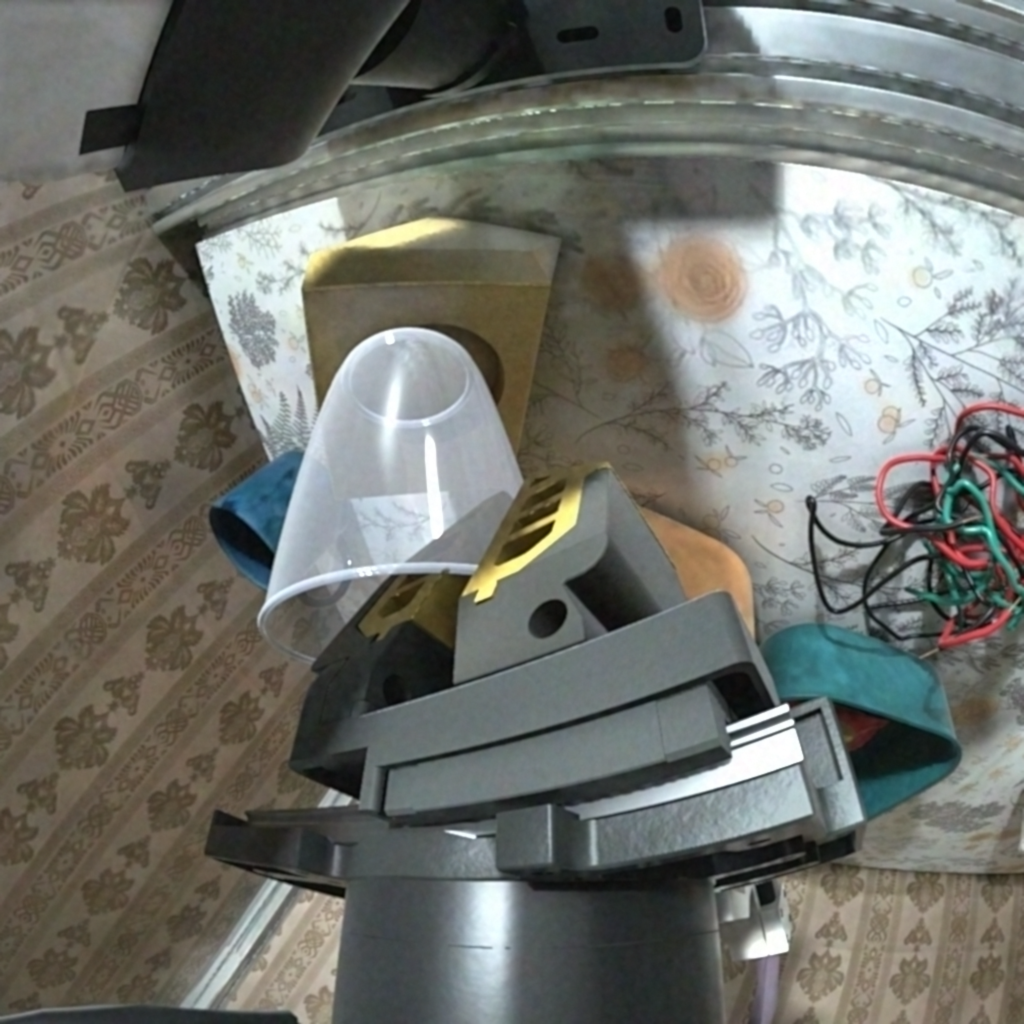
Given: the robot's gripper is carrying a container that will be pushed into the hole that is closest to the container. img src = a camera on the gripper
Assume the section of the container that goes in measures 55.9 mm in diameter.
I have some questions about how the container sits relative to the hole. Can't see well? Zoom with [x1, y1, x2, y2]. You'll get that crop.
[120, 50, 640, 570]
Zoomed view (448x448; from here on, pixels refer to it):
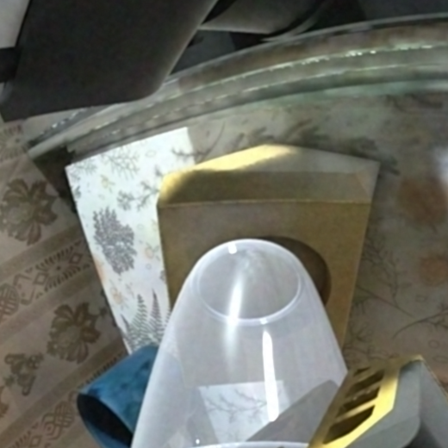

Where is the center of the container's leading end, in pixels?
(248, 284)

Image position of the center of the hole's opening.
(266, 292)

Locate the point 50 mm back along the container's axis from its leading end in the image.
(249, 381)

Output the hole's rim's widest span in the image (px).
132 px

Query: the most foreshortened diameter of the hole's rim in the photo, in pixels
102 px

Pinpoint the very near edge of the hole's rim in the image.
(261, 236)

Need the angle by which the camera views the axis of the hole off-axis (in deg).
38 degrees

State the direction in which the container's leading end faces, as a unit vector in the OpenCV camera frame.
[-0.13, -0.85, 0.52]

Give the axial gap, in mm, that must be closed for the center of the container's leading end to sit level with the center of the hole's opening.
4 mm

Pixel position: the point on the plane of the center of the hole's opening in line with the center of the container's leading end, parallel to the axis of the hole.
(247, 278)

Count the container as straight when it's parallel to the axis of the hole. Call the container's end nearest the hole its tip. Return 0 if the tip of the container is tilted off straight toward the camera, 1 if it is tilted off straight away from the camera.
0

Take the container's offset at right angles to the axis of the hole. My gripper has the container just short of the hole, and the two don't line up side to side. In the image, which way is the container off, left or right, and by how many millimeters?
Left, 8 mm

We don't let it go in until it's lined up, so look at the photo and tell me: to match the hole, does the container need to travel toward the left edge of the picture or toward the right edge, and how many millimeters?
Toward the right edge, 8 mm

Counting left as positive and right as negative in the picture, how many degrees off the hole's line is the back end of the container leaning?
4°

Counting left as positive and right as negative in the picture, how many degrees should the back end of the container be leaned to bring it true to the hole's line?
-4°

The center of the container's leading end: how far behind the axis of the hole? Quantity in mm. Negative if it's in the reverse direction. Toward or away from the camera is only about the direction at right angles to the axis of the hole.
-9

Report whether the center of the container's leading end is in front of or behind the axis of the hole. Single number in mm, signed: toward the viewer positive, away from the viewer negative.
9
